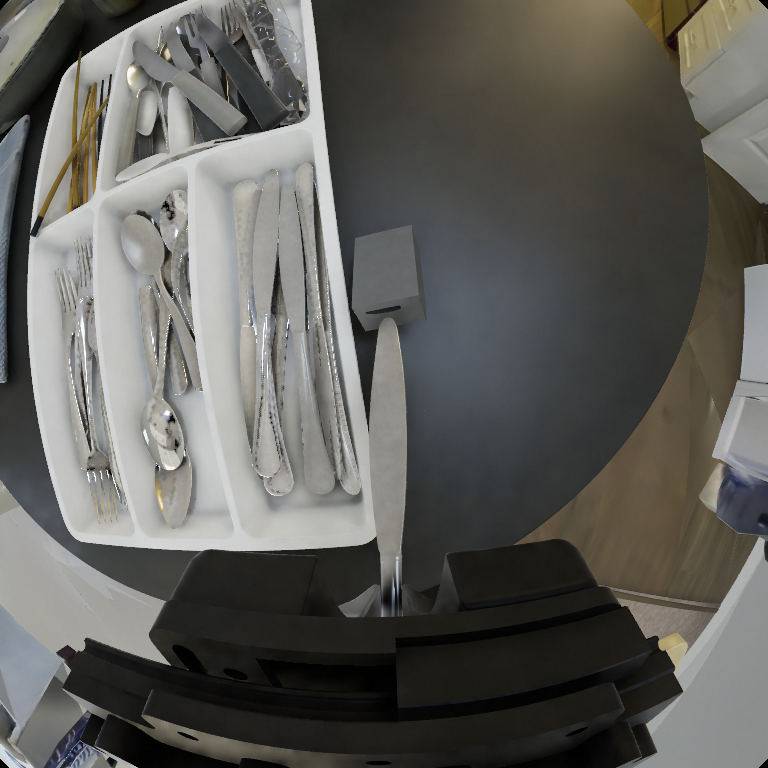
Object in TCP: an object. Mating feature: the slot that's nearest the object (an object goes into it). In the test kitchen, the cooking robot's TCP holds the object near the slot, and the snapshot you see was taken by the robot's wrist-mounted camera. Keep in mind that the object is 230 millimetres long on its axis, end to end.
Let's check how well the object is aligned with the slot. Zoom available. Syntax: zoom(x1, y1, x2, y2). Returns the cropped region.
zoom(320, 250, 500, 430)
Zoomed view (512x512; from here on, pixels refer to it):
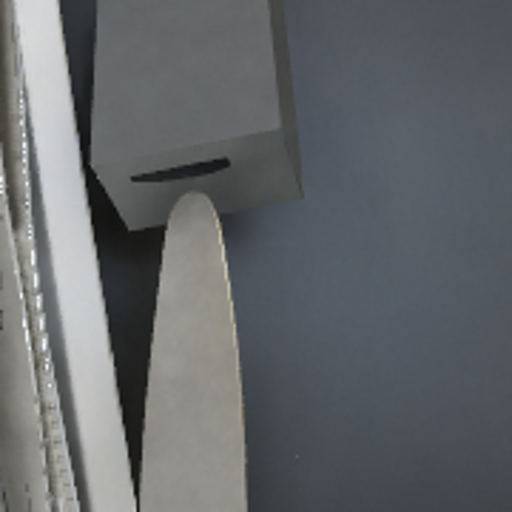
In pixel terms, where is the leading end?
(192, 192)
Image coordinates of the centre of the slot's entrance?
(180, 172)
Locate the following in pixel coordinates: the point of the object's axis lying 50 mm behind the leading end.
(197, 464)
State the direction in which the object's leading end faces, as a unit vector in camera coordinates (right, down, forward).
[-0.01, -0.95, 0.32]
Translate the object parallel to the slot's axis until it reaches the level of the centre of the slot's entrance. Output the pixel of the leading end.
(191, 182)
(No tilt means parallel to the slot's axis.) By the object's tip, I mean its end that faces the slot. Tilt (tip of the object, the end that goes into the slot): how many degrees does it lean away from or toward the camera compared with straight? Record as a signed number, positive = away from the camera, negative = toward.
-9°
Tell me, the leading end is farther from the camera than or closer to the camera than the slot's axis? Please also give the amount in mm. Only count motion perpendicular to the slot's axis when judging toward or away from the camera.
Farther, 2.7 mm
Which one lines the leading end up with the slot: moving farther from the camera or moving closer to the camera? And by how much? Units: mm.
Closer, 2.7 mm
